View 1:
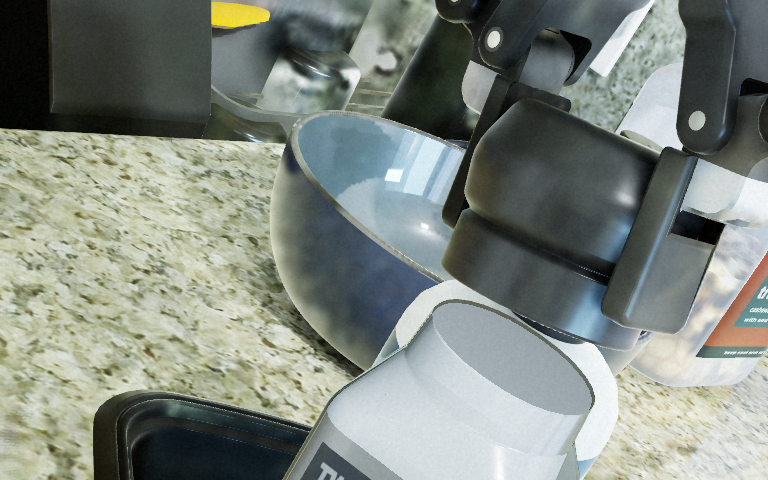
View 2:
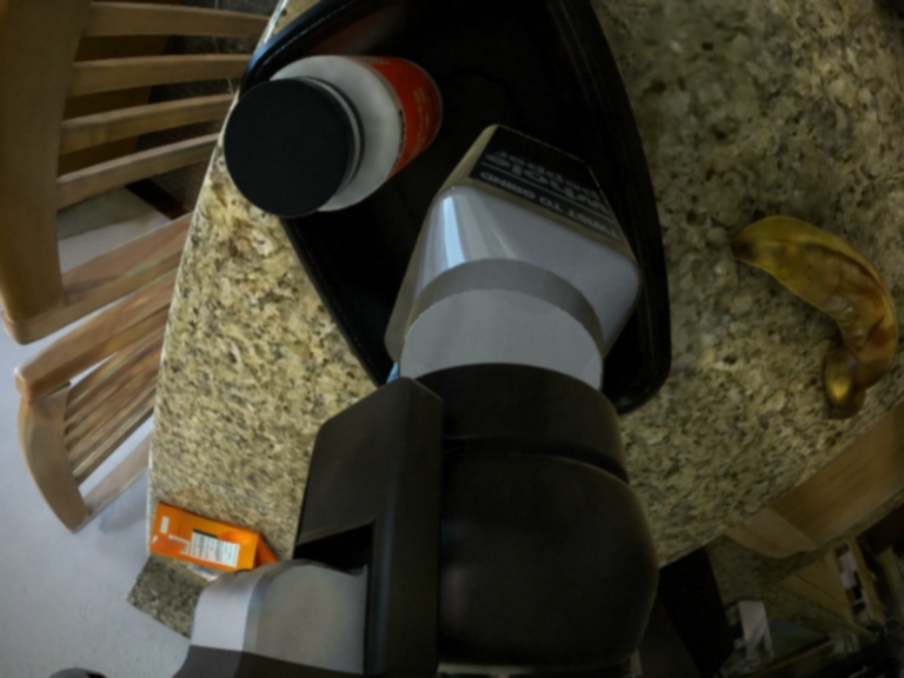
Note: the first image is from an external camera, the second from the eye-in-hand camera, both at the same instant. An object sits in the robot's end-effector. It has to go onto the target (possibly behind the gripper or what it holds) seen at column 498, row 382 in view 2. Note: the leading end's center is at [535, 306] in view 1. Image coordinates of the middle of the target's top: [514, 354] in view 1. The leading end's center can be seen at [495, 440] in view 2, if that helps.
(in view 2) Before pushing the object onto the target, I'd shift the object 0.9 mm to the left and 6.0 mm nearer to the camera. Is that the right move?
No. Tilt the object's back end 6 deg to the left and 13 deg nearer to the camera, pivoting on its leading end. Then make that move, and slide it straight on.
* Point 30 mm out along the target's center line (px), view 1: [583, 245]
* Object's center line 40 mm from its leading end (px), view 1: [608, 143]
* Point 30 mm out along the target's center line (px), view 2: [481, 505]
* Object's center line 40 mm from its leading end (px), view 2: [490, 656]
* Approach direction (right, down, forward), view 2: [0.16, -0.55, 0.82]
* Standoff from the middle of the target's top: 10.2 mm
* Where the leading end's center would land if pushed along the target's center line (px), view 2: [499, 405]
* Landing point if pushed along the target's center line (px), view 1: [512, 342]
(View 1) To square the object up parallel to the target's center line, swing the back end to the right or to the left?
Right
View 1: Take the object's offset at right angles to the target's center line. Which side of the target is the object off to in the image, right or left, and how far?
Left, 1.9 mm
